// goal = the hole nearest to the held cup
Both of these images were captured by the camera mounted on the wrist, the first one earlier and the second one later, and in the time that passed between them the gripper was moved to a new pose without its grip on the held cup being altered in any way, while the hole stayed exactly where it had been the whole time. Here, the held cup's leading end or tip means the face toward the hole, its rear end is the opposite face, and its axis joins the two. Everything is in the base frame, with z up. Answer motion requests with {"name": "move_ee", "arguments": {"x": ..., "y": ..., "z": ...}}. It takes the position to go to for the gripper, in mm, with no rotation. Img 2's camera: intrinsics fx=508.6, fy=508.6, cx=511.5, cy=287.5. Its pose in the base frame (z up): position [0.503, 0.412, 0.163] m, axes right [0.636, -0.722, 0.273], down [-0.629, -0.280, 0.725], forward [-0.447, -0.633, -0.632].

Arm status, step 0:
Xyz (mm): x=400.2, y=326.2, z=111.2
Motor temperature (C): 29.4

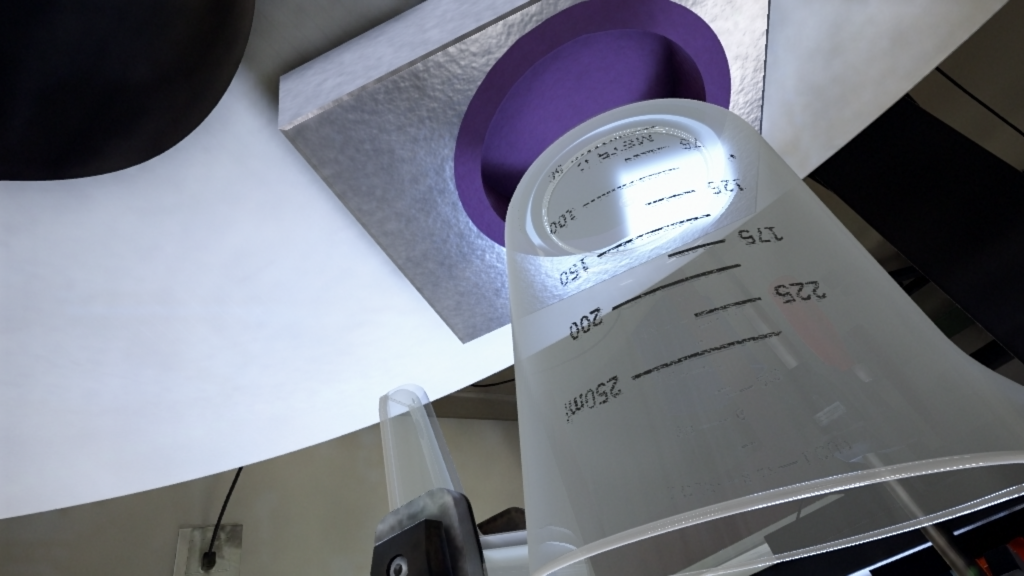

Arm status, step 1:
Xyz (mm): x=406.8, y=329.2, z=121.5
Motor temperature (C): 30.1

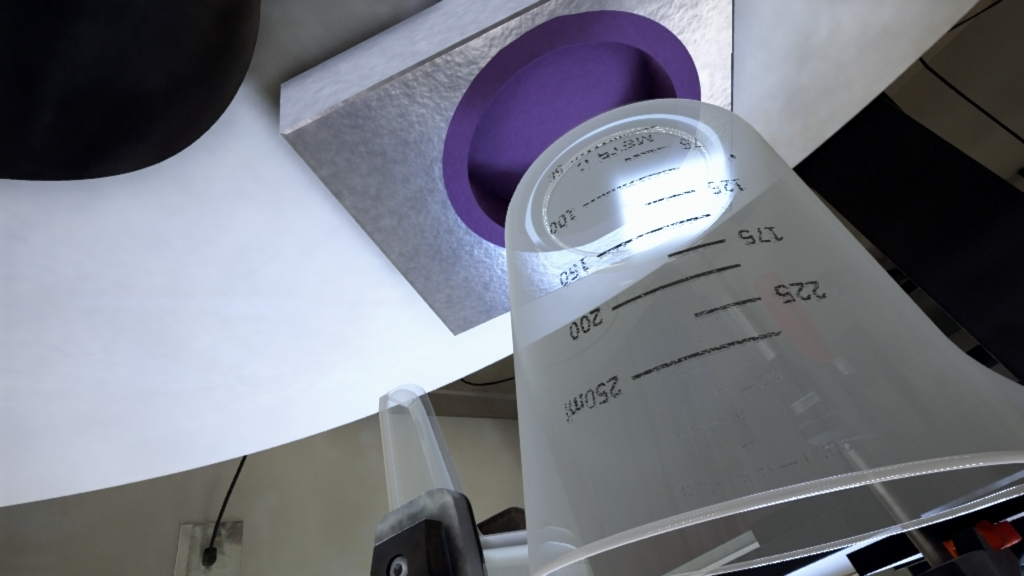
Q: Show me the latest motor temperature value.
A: 30.1 C
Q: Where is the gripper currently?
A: x=406.8, y=329.2, z=121.5
